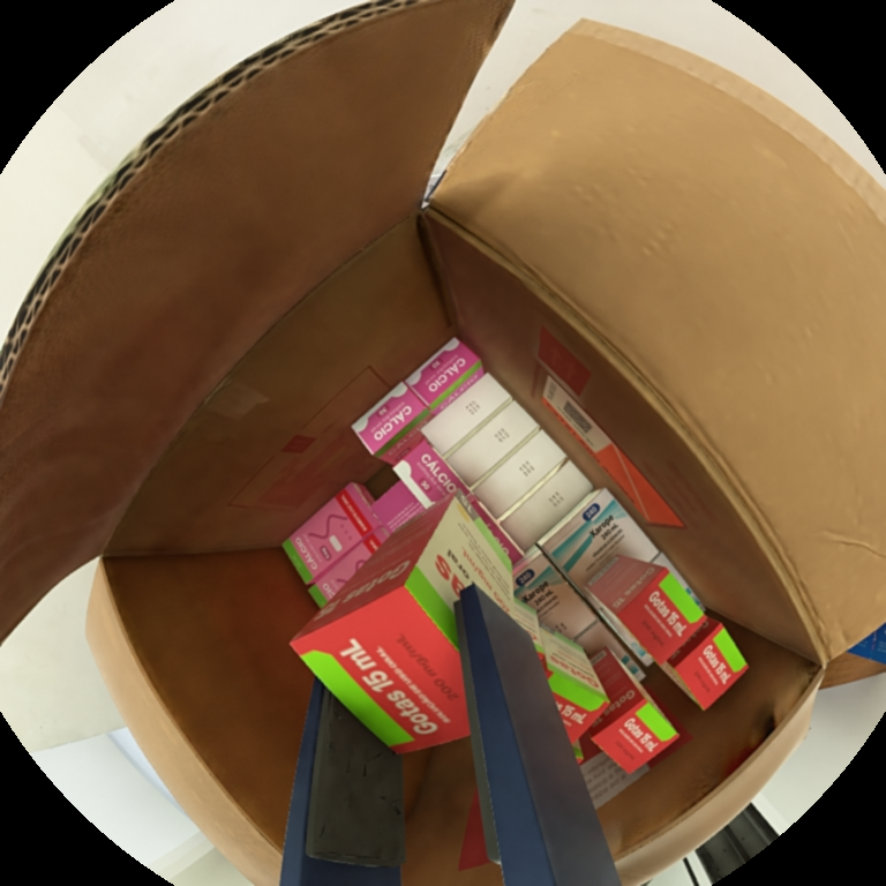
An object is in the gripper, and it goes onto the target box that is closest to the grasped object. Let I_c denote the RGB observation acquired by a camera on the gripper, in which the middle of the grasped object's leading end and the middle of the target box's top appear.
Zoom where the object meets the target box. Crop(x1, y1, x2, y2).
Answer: crop(190, 310, 580, 700)
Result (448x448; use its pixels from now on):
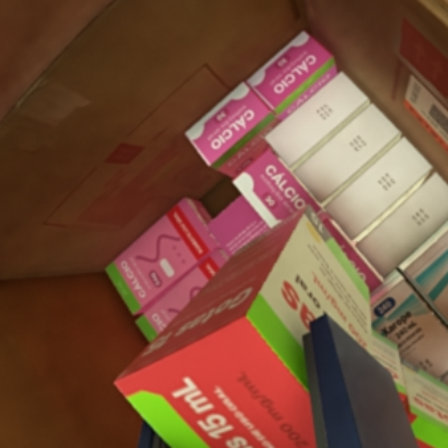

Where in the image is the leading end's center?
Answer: (302, 270)

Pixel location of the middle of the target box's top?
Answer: (335, 268)

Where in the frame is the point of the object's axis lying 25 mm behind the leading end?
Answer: (292, 298)

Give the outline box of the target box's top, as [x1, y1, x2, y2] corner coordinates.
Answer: [291, 218, 382, 313]

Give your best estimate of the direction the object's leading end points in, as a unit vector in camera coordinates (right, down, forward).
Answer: [0.15, -0.07, 0.99]

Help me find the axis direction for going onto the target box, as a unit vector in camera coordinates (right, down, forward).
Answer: [0.20, 0.22, 0.95]

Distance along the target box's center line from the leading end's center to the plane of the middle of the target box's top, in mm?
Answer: Can't tell exactly from nearly end-on: probably 108 to 136 mm. A side view would help.

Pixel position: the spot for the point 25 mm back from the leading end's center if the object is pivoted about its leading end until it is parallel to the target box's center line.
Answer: (288, 275)

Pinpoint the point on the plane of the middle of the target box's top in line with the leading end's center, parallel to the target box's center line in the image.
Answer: (333, 259)

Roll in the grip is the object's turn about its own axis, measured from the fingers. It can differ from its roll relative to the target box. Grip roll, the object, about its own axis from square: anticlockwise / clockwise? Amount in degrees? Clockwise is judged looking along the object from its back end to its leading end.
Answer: 0.4 deg anticlockwise

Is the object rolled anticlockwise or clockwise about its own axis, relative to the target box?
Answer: clockwise

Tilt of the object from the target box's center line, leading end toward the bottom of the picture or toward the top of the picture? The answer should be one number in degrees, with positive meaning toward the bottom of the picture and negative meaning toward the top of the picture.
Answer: -17.1

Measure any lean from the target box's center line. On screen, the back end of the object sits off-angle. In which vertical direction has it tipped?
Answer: Down

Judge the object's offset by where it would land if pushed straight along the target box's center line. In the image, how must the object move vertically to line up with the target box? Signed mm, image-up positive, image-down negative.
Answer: -6 mm

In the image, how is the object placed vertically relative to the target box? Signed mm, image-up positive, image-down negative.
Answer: +6 mm

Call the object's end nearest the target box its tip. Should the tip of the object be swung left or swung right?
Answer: It should be swung right.

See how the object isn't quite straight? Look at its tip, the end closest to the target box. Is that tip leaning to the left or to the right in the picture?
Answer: Left

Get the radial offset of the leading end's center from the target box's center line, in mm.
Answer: 6
